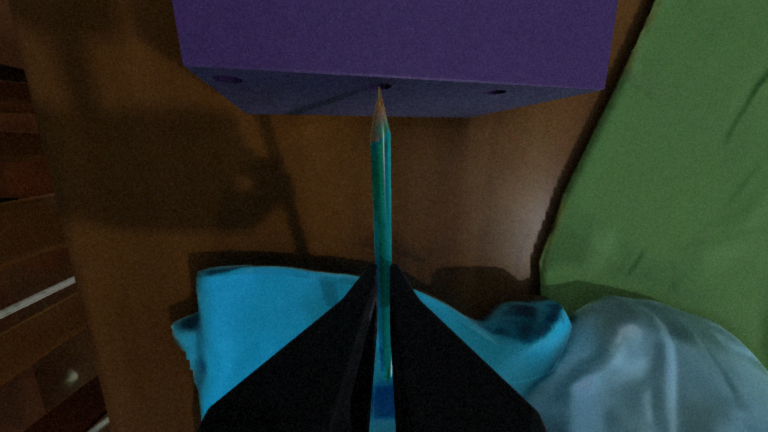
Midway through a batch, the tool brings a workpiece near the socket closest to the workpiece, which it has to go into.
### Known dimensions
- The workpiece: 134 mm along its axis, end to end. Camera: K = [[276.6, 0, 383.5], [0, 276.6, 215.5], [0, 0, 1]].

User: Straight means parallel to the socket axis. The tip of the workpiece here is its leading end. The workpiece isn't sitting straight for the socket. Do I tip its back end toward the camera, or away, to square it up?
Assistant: Toward
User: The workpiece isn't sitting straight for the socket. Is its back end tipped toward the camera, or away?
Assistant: Away
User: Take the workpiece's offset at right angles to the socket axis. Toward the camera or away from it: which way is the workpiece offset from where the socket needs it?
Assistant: Toward
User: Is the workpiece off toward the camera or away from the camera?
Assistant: toward the camera
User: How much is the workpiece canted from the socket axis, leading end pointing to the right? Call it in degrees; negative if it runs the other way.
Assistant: 0
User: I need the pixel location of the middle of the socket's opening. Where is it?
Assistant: x=380, y=86
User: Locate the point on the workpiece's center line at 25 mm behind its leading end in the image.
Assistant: x=381, y=169
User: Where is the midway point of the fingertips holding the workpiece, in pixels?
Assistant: x=383, y=275
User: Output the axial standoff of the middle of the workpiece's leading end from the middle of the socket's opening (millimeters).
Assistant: 1
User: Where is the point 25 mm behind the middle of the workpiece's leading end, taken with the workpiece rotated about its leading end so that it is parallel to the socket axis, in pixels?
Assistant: x=381, y=172
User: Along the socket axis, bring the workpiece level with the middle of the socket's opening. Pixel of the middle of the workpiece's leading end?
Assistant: x=379, y=83
